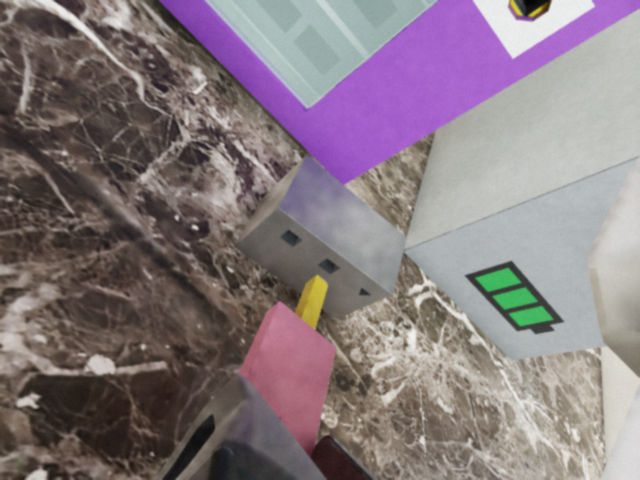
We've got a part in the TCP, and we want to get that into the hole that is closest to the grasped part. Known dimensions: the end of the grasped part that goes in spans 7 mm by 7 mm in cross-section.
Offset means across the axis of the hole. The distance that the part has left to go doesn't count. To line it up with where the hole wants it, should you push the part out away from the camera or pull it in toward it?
Push out
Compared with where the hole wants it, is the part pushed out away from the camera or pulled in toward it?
Pulled in
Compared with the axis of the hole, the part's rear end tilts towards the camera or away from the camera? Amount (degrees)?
19° towards
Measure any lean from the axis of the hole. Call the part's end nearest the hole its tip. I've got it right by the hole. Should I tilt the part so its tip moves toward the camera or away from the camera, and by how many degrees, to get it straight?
Tip toward the camera, 19°
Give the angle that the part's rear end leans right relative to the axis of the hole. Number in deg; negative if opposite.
2
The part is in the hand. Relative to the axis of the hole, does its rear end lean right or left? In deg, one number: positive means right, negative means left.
2
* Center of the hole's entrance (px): (328, 266)
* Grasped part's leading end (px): (318, 280)
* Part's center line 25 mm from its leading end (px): (305, 318)
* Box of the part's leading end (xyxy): [308, 272, 327, 288]
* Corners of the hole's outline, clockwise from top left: (317, 264), (327, 258), (340, 268), (330, 274)
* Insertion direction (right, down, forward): [0.30, -0.71, 0.63]
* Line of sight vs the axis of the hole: 53°
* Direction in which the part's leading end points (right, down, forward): [0.19, -0.50, 0.85]
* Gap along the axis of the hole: 12.9 mm
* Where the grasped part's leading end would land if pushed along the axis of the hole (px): (326, 258)
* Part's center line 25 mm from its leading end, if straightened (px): (298, 330)
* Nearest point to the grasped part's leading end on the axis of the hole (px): (320, 288)
